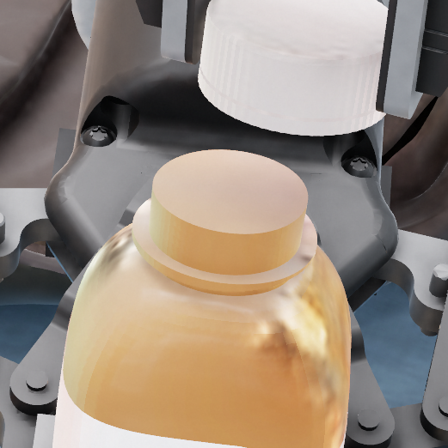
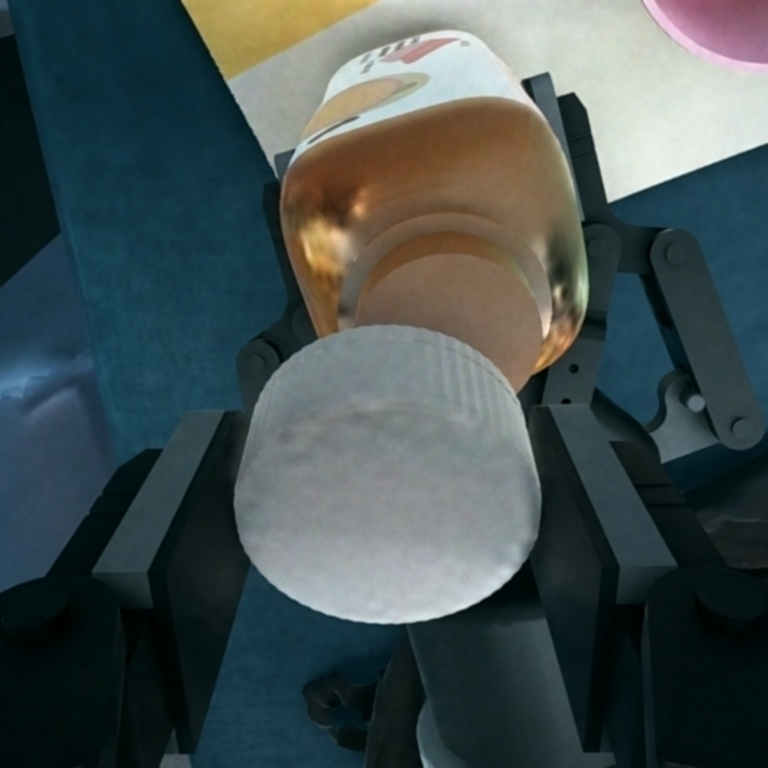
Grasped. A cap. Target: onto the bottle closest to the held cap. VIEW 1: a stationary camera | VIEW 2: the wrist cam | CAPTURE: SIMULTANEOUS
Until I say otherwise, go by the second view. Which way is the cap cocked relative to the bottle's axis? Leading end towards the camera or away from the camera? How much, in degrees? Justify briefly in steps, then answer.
If it were straight, the cap would be seen about 34° from end-on
It's seen about 38° from end-on
Its tail end leans 38 - 34 = 4° away from the camera, so its leading end points towards the camera
Final answer: towards, 4°
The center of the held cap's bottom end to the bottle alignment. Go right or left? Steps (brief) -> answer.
Leading end at (388,442), bottle at (446,343)
Gap along the axis ≈ 25.1 mm
Pushed straight on, it lands at (388,358)
Its miss has a component of 58.4 px left
Scale that way ≈ 5.93 px/mm
Offset = 58.4 / 5.93 = 9.8 mm
Final answer: right
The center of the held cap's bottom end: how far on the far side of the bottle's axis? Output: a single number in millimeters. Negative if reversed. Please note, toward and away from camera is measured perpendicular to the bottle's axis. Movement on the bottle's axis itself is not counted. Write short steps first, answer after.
The second view: leading end at (388,442), bottle at (446,343)
The first view: leading end at (293,90), bottle at (231,190)
Let g be the gap along the axis, d the offset away from the second view's camera, and s the offset to the right in the second view
s ≈ -9.8 mm
In the second view it looks 12.7 mm out along the axis: 0.46 g + 0.88 d + 0.07 s = 12.7
In the first view it looks 21.3 mm out along the axis: 0.85 g + 0.52 d + 0.11 s = 21.3
Solving: g = 25.0 mm, d = 2.1 mm
Final answer: 2.1
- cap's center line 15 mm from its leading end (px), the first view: (303,23)
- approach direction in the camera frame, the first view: [-0.08, 0.85, 0.51]
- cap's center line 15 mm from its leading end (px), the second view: (387,515)
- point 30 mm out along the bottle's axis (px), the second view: (459,445)
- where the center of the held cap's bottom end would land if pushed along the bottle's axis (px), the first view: (279,196)
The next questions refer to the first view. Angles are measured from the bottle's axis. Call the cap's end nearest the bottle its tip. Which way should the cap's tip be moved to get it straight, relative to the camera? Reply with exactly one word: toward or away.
away
